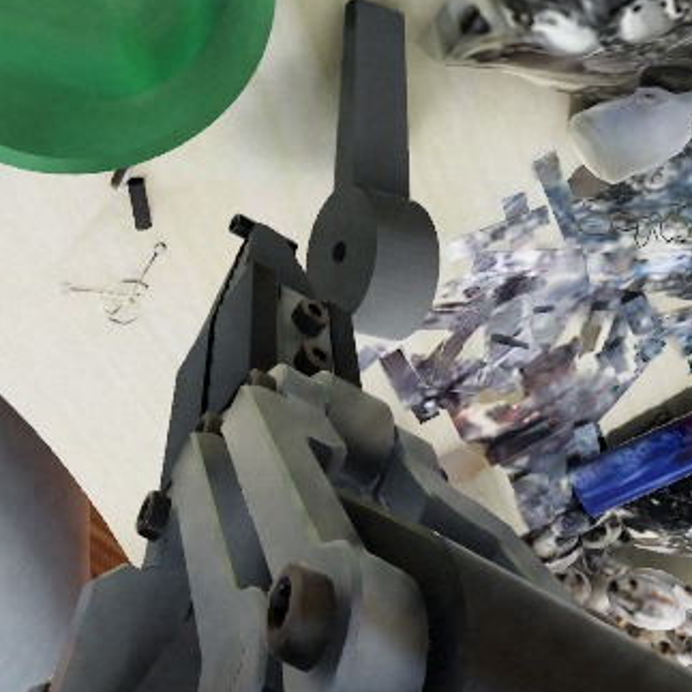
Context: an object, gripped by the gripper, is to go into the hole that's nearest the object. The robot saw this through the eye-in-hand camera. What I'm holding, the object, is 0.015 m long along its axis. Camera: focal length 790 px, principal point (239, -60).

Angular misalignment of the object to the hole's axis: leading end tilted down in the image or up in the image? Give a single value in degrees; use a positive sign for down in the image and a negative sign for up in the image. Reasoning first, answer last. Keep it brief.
Leading end at (291, 251)
10 mm back along its center line: (253, 232)
If it were straight, that would be at (251, 241)
The difference has a component of 9.8 px up in the image
At about 4.91 px/mm, that's 9.8 / 4.91 = 2.0 mm
Its rear end leans asin(2.0 / 10) = 12° that way, so its leading end points down in the image
Answer: 12
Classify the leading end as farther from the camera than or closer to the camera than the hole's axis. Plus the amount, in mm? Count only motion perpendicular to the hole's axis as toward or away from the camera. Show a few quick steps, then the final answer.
Leading end at (291, 251), hole at (339, 252)
Gap along the axis ≈ 16.4 mm
Pushed straight in, it lands at (354, 267)
Its miss has a component of 17.9 px closer to the camera
Scale that way ≈ 2.28 px/mm
Offset = 17.9 / 2.28 = 7.9 mm
Answer: Closer, 7.9 mm
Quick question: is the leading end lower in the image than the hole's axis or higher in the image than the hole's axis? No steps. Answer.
Lower
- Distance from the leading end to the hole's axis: 8.2 mm
